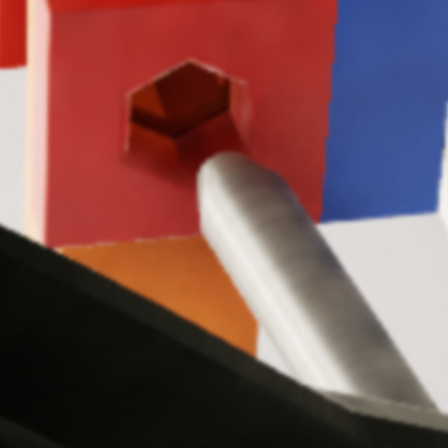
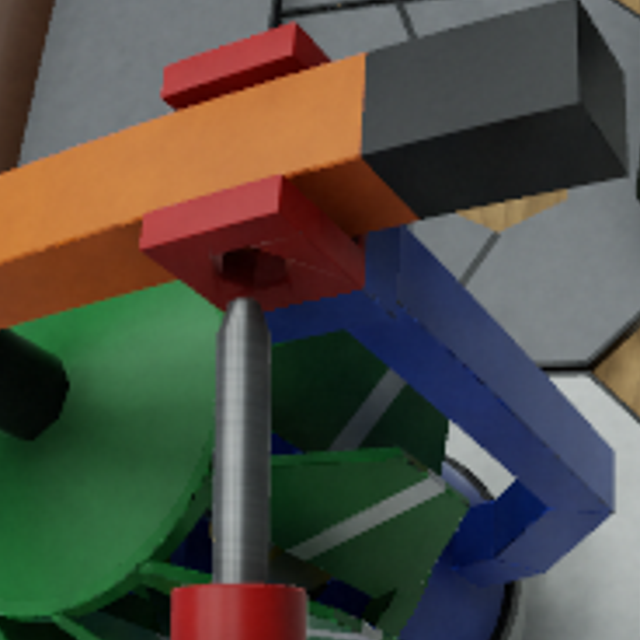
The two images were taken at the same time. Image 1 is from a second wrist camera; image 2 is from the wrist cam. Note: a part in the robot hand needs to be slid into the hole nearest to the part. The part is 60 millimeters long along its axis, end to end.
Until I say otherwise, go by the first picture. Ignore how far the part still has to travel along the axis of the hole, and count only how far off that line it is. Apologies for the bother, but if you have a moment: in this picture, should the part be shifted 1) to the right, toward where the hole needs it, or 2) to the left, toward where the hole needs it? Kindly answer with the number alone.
2

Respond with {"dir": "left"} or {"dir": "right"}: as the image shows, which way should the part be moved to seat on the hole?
{"dir": "left"}

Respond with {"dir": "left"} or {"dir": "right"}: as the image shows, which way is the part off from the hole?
{"dir": "right"}

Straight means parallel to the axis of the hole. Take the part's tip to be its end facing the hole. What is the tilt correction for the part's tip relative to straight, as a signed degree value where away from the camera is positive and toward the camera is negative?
+5°

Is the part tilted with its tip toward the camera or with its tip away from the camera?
It's tilted 5° with its tip toward the camera.

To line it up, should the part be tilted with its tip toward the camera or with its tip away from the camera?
Tilt it 5° with its tip away from the camera.

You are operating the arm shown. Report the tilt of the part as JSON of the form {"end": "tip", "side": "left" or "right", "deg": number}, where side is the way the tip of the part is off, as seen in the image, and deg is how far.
{"end": "tip", "side": "left", "deg": 9}

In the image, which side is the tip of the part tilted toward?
Left

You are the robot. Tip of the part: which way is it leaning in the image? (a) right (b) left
b

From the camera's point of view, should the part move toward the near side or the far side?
Toward the near side.

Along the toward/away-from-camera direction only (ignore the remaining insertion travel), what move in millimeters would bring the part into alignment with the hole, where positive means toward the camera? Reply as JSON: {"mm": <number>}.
{"mm": 2.1}

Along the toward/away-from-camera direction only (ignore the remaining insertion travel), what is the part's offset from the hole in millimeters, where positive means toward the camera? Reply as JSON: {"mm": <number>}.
{"mm": -2.1}
